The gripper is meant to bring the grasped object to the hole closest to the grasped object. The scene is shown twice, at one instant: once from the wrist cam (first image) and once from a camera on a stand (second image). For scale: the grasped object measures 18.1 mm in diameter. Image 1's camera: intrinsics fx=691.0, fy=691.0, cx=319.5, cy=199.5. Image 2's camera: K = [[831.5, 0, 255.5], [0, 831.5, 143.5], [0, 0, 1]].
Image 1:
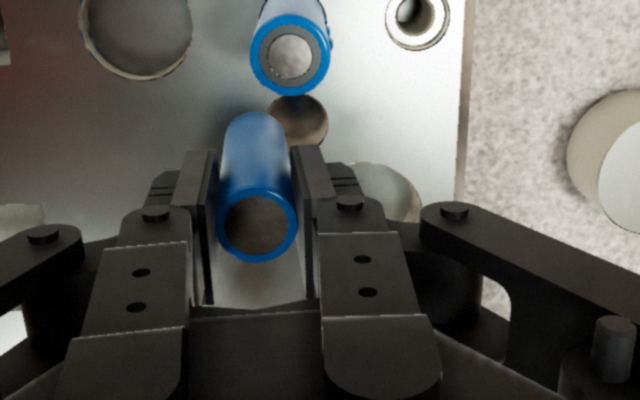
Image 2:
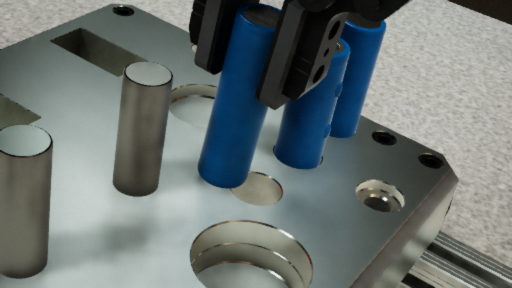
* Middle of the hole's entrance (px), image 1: [296, 123]
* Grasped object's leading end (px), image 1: [255, 140]
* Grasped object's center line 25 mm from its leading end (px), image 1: [255, 167]
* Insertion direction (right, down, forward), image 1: [-0.03, -0.39, 0.92]
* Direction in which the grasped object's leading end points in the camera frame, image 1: [-0.09, -0.37, 0.92]
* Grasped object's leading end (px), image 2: [221, 172]
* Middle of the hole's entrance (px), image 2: [256, 188]
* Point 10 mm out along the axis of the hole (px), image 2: [261, 165]
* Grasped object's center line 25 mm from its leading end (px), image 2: [237, 116]
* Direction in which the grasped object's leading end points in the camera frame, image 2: [-0.24, 0.79, 0.57]
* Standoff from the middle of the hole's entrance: 0.2 cm
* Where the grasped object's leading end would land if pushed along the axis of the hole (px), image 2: [221, 177]
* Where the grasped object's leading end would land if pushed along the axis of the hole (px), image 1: [255, 138]
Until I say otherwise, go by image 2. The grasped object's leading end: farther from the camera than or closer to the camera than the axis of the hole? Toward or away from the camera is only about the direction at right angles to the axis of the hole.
Farther
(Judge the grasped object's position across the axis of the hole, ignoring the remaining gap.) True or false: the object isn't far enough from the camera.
False
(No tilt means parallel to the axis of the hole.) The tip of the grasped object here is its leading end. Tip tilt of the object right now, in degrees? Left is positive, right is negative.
+3°
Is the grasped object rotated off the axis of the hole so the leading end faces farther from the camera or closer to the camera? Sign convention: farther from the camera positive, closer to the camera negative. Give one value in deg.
1
